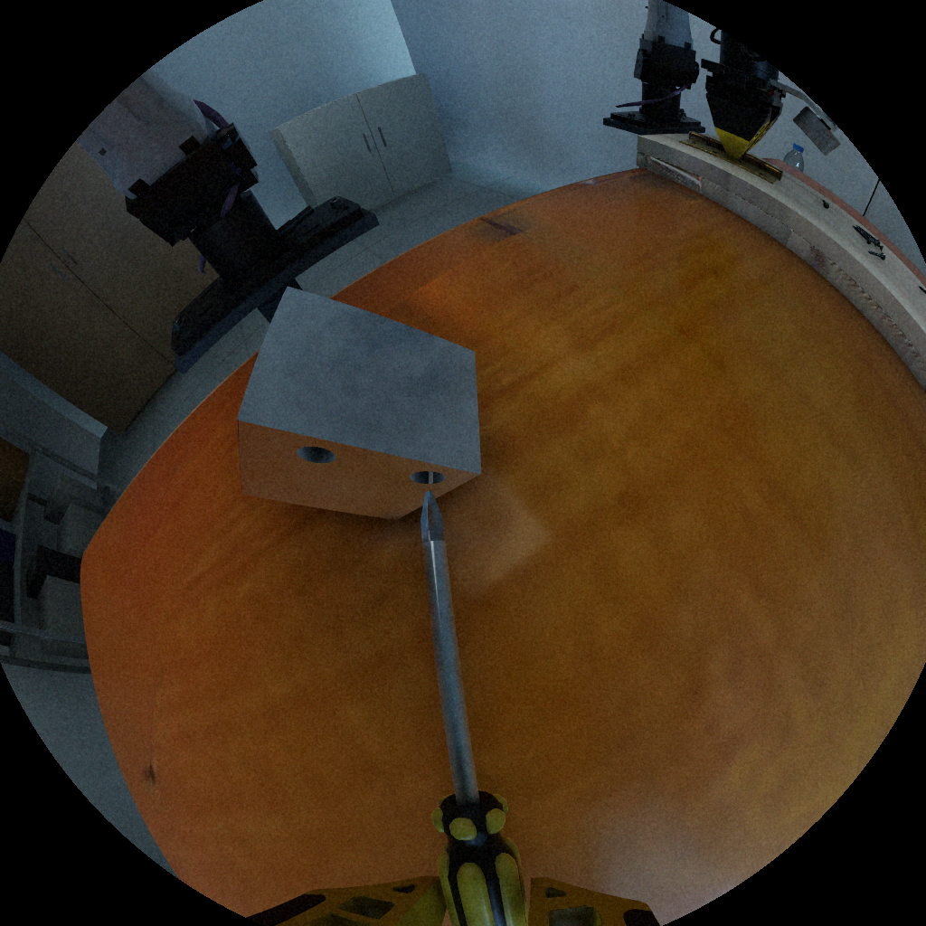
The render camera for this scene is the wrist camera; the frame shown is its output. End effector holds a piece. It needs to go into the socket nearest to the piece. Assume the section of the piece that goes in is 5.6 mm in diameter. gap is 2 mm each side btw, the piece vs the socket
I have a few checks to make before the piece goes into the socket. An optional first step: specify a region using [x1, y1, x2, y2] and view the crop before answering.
[330, 430, 520, 620]
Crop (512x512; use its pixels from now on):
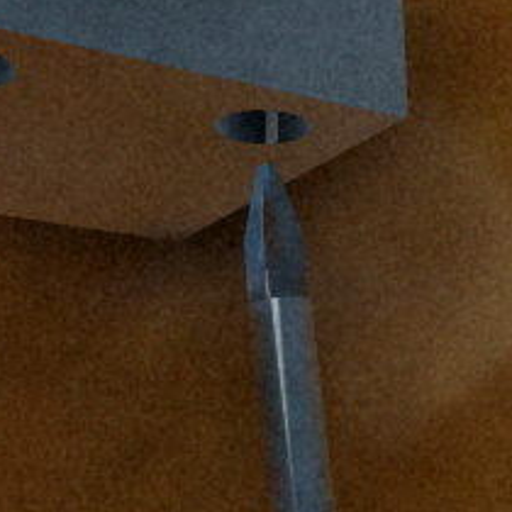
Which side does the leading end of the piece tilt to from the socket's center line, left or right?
left
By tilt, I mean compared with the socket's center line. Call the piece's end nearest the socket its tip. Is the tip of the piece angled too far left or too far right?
Too far left
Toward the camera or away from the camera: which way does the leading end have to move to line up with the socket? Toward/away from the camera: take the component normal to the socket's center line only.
away
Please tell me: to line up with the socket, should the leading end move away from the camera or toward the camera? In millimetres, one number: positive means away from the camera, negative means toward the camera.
5
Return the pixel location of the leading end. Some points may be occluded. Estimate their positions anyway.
(265, 164)
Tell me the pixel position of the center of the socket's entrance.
(262, 127)
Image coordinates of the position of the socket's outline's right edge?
(310, 128)
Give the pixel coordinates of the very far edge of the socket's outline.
(262, 144)
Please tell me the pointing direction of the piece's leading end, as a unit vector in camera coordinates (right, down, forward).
[-0.12, -0.92, 0.38]
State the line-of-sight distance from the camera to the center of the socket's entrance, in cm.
9.4 cm
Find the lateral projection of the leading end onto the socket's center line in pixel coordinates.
(262, 182)
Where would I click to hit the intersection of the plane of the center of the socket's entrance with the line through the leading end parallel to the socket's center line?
(266, 108)
